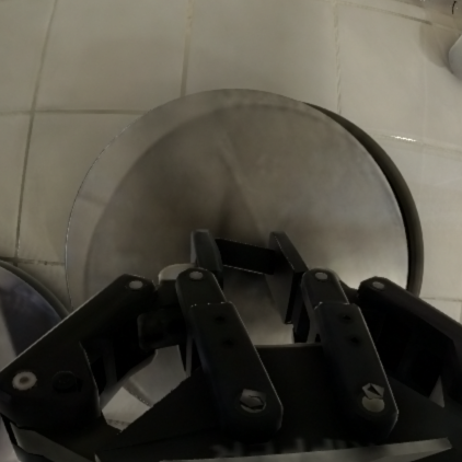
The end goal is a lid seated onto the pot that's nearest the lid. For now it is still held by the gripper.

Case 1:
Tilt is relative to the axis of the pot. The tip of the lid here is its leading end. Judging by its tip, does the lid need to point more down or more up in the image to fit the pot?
up
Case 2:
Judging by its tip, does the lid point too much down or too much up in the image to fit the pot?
down
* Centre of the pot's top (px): (279, 257)
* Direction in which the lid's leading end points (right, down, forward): [0.12, 0.00, 0.99]
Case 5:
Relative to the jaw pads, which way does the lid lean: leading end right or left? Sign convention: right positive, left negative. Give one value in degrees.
7
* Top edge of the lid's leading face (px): (235, 87)
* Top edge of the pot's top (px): (274, 97)
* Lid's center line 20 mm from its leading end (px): (241, 258)
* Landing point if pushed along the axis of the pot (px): (237, 258)
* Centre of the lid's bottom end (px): (239, 259)
